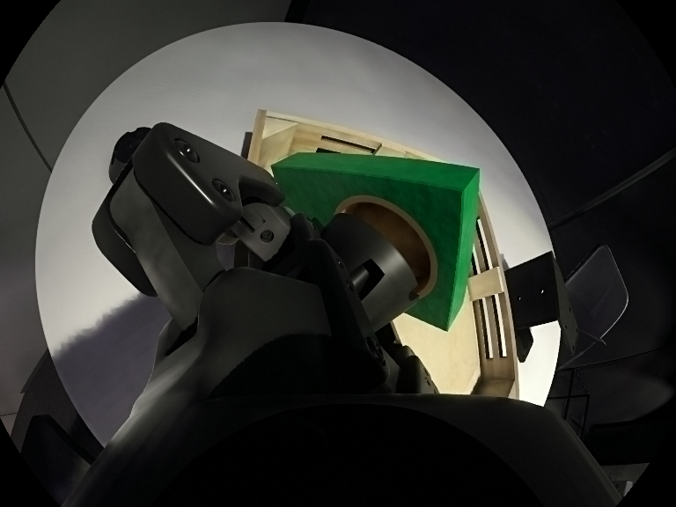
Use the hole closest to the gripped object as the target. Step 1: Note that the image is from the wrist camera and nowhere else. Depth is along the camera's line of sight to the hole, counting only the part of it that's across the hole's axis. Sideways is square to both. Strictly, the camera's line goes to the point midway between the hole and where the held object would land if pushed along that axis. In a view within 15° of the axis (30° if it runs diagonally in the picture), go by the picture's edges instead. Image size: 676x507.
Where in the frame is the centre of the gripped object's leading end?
(371, 262)
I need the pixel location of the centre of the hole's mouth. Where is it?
(380, 252)
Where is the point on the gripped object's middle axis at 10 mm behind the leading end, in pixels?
(358, 274)
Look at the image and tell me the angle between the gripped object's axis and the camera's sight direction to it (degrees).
69 degrees
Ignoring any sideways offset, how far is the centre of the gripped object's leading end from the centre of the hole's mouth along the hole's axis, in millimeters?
12.0 mm
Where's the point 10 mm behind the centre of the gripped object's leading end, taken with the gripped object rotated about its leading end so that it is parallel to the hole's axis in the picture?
(360, 273)
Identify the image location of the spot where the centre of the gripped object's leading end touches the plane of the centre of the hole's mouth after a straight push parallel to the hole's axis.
(384, 249)
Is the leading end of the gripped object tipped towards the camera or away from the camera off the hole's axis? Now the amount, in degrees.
towards, 14 degrees
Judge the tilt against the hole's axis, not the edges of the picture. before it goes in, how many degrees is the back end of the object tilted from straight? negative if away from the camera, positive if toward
-14°
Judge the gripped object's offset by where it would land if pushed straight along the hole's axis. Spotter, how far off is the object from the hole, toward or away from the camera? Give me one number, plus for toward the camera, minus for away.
+4.8 mm
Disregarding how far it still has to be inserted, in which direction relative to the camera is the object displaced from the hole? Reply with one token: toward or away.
toward
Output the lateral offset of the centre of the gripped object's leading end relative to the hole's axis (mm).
4.8 mm
